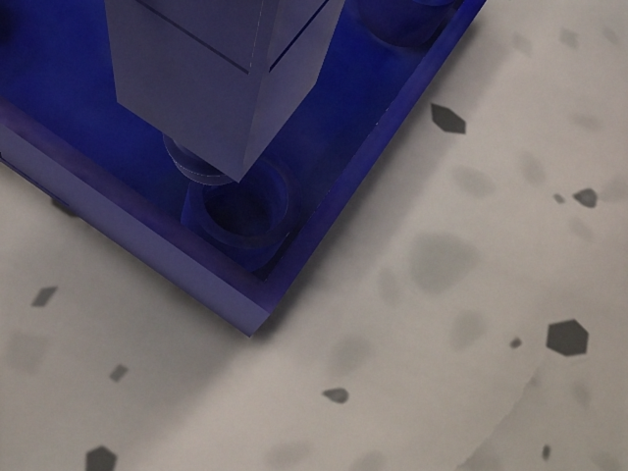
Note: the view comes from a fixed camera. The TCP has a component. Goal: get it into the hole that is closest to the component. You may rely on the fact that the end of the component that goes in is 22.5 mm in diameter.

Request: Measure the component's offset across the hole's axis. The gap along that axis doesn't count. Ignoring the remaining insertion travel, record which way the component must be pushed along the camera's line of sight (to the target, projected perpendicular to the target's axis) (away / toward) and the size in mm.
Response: Away, 5.2 mm
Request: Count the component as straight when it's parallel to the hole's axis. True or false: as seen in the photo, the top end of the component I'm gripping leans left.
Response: True
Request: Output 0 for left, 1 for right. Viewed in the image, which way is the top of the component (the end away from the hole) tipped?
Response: 0
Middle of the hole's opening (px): (246, 195)
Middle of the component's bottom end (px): (213, 148)
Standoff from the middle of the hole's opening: 29.3 mm
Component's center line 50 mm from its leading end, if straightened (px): (250, 23)
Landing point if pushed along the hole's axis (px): (199, 194)
